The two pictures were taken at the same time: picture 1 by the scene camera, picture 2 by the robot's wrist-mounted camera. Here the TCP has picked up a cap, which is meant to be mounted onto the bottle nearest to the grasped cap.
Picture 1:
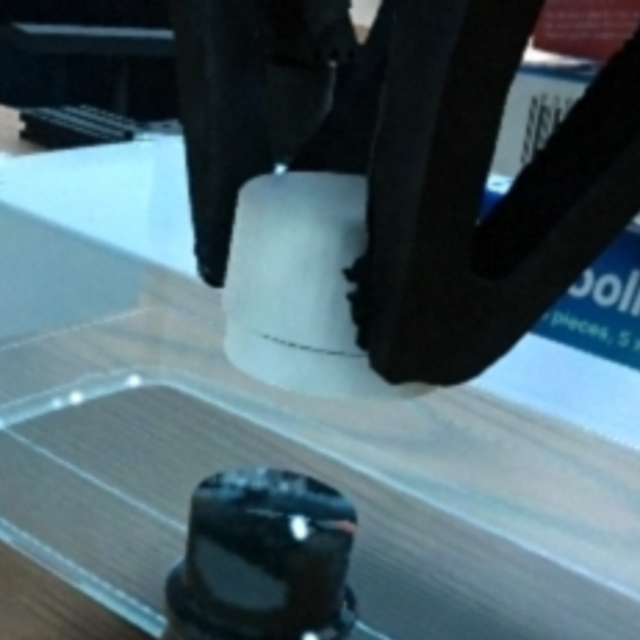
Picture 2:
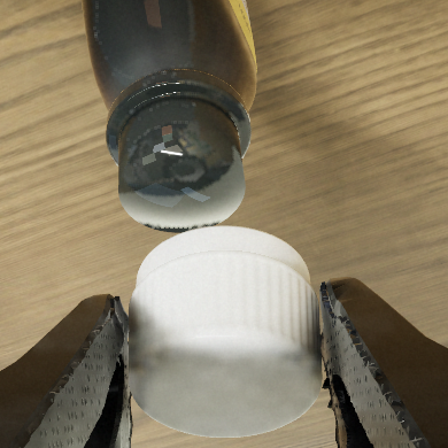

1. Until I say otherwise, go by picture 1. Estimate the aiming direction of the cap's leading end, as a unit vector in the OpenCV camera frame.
[-0.10, 0.89, 0.45]

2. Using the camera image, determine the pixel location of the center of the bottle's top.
[274, 507]

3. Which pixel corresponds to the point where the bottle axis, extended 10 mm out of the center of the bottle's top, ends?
[282, 445]

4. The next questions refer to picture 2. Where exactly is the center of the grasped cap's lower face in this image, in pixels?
[223, 283]

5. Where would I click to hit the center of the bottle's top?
[182, 191]

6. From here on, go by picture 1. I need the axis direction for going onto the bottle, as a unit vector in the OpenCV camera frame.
[-0.11, 0.85, 0.51]

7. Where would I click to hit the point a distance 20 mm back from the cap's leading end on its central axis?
[359, 204]

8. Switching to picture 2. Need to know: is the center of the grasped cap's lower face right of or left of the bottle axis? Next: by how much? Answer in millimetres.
Right, 5.9 mm

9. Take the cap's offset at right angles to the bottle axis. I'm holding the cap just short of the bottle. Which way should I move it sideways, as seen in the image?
Left.

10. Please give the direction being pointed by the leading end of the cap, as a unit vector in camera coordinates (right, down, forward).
[0.01, -0.72, 0.69]

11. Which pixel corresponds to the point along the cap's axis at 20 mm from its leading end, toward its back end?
[225, 385]

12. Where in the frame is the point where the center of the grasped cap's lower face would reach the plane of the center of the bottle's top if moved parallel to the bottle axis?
[212, 179]

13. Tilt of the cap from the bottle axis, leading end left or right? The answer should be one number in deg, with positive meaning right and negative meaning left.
3

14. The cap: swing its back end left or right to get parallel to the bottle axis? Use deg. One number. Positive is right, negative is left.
3

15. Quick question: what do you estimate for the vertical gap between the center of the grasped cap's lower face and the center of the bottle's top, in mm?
24.6 mm

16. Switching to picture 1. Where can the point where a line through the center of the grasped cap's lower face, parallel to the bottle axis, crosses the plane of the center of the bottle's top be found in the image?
[309, 525]

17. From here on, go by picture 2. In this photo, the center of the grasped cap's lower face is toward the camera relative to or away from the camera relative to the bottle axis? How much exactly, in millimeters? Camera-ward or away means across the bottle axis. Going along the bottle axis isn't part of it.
Toward, 2.4 mm

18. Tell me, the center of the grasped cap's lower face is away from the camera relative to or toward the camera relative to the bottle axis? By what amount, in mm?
Toward, 2.4 mm

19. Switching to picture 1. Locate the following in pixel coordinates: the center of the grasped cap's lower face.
[335, 362]

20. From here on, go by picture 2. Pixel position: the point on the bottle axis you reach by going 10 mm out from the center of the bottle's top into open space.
[184, 230]
